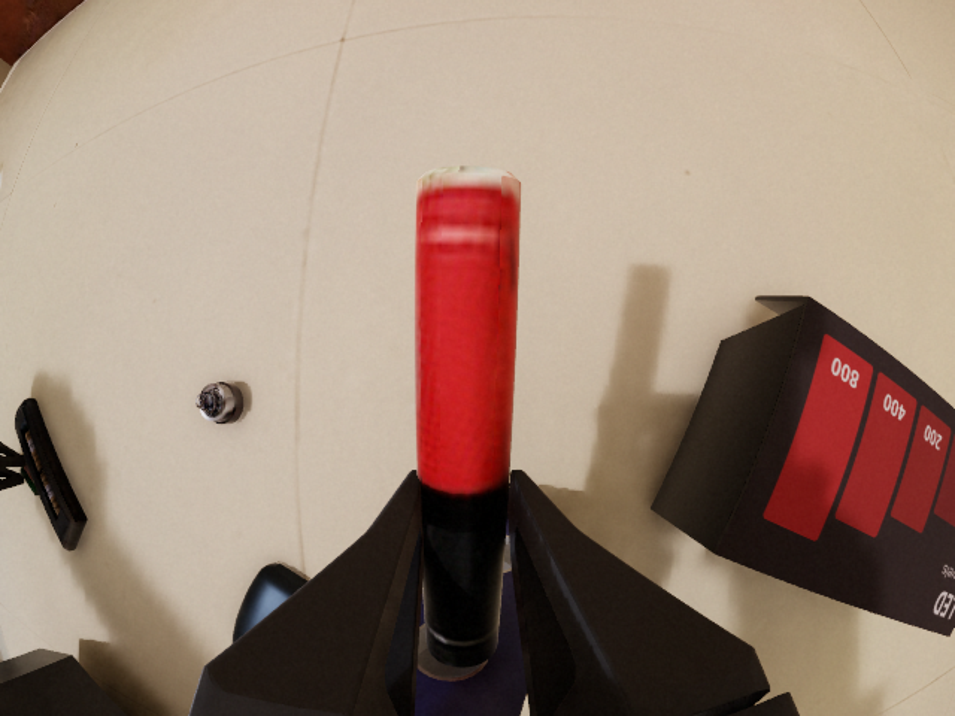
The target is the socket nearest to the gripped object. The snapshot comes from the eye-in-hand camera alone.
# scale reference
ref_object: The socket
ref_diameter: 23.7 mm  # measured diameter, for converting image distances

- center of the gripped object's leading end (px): (461, 644)
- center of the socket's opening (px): (449, 648)
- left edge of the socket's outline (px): (412, 643)
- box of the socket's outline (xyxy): [411, 620, 485, 678]
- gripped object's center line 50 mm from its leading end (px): (462, 521)
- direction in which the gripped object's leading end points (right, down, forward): [-0.02, 0.98, 0.22]
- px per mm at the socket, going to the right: 3.1
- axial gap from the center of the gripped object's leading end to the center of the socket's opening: 2.8 mm
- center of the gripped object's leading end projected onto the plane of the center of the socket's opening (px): (461, 648)
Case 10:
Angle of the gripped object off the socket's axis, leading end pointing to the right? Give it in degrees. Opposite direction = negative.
4
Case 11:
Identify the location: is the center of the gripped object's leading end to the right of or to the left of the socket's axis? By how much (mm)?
right, 3.9 mm
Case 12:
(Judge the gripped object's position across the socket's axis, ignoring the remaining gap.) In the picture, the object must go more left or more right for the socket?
More left
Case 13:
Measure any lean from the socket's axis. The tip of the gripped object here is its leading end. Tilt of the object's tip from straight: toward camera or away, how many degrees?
Toward, 5°
